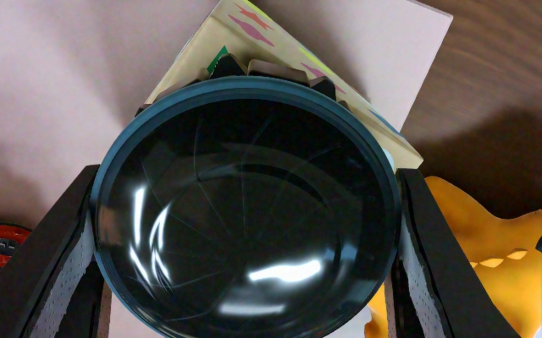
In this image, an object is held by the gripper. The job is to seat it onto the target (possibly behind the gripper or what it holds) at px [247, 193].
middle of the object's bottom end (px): [249, 180]
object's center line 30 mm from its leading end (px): [245, 252]
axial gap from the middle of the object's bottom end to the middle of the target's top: 5 mm
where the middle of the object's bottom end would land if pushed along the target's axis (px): [249, 171]
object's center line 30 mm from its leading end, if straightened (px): [249, 251]

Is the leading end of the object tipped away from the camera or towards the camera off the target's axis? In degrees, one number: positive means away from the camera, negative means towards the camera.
0

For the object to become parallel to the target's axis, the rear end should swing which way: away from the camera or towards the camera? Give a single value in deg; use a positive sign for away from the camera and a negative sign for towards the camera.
0

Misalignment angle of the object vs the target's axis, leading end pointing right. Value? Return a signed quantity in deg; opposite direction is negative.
1

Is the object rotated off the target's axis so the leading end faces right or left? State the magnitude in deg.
right, 1°

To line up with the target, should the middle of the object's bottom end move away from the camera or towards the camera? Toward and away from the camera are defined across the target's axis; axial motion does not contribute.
away

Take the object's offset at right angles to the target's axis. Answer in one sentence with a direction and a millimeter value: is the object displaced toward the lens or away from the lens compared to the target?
It is displaced 5 mm toward the lens.
